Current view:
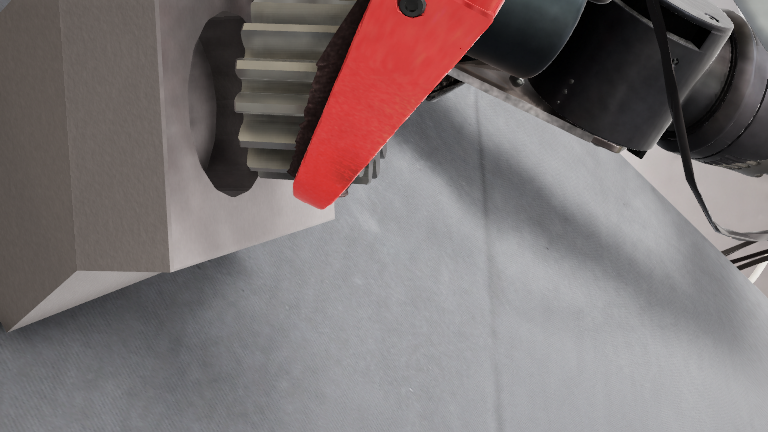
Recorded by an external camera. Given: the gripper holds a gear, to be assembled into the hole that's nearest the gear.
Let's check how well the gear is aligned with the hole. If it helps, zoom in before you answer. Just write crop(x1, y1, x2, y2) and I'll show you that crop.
crop(130, 0, 430, 300)
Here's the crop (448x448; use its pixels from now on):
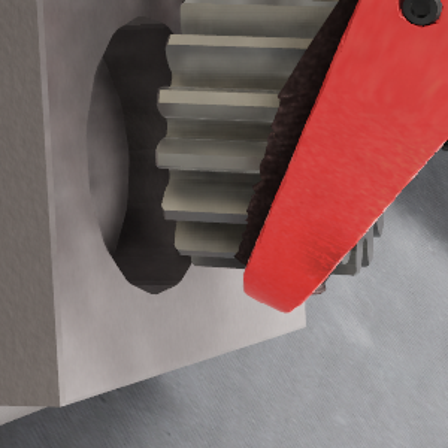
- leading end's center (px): x=201, y=127
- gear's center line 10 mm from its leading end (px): x=264, y=129
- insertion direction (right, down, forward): [-0.95, 0.00, 0.33]
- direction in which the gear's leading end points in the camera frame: [-0.98, -0.06, 0.21]
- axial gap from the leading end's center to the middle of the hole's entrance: 9.7 mm
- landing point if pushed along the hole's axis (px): x=144, y=129
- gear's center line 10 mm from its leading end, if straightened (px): x=262, y=124
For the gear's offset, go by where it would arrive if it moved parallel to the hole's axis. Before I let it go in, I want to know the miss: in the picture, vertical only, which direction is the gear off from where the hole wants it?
Up
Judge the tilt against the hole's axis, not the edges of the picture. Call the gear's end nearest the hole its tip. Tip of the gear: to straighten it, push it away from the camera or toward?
Away
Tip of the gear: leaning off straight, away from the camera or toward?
Toward
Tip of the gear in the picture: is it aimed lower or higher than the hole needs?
higher
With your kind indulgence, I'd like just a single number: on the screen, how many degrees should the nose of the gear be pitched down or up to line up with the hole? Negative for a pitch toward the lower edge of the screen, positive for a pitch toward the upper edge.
-4°
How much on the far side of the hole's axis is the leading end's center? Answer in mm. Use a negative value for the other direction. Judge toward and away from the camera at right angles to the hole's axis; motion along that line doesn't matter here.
-2.8
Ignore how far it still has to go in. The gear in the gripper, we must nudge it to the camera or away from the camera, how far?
Away from the camera, 2.8 mm.
